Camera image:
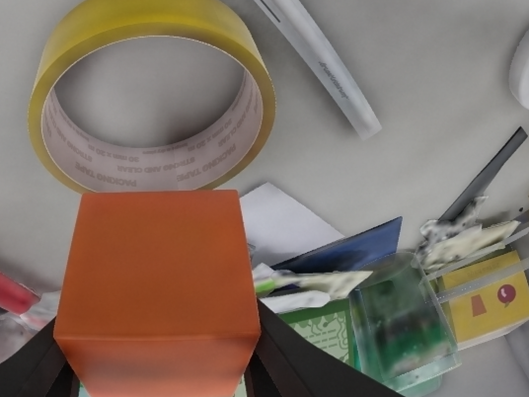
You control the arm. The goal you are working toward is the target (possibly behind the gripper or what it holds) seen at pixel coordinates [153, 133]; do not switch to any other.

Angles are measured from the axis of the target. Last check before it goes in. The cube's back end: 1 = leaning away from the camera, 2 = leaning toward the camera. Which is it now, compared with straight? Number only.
2

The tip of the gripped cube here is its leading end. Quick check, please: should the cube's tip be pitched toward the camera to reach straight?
Yes
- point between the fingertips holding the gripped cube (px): x=159, y=316
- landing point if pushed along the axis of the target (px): x=155, y=179

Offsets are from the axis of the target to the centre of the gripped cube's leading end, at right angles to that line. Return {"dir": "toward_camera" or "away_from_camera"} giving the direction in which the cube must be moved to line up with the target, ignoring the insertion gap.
{"dir": "toward_camera"}

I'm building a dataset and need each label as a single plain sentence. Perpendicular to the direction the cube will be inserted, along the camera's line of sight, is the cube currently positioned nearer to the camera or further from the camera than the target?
It is positioned further from the camera.
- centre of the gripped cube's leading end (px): x=161, y=242

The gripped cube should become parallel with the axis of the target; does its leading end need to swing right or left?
left
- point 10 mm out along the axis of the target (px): x=155, y=153
